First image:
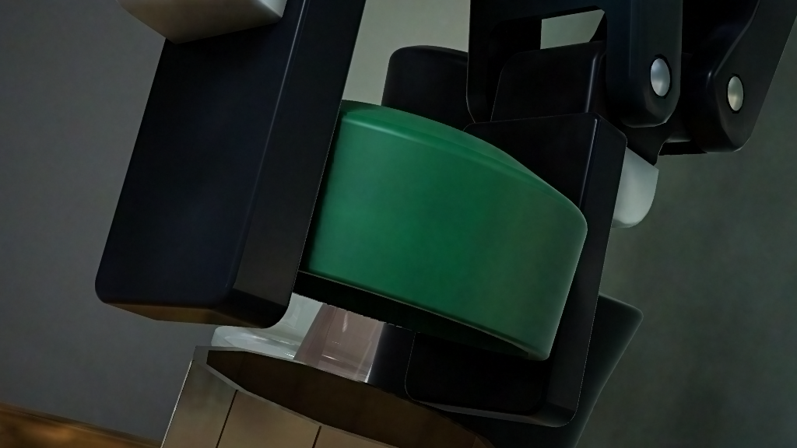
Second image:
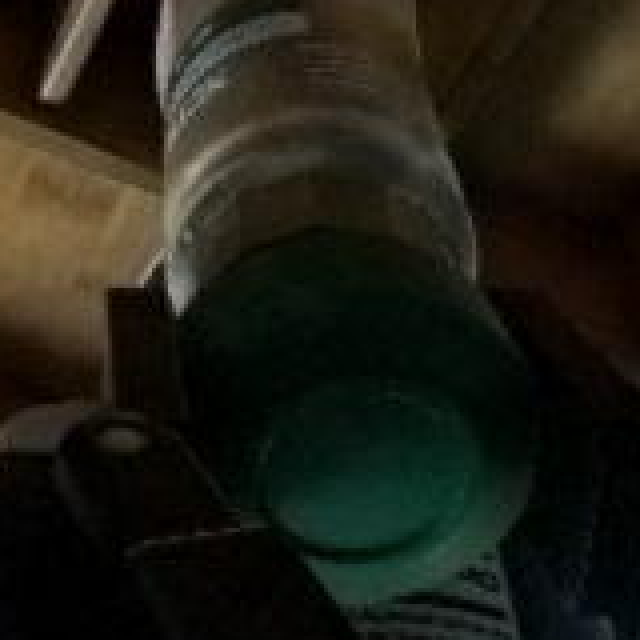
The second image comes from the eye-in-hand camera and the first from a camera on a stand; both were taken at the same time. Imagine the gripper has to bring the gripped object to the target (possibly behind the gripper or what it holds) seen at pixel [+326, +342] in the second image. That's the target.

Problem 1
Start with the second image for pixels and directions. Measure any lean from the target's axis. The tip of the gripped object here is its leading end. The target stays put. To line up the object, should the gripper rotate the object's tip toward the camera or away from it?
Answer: Rotate the tip 6.2° toward the camera.

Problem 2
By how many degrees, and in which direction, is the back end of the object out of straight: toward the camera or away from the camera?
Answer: 6.2°, toward the camera

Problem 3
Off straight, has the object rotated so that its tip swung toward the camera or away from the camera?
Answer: Away from the camera

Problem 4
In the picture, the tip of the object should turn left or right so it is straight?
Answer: right

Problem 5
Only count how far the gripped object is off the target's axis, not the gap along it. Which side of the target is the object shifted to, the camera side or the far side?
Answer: The camera side, 2.0 mm.
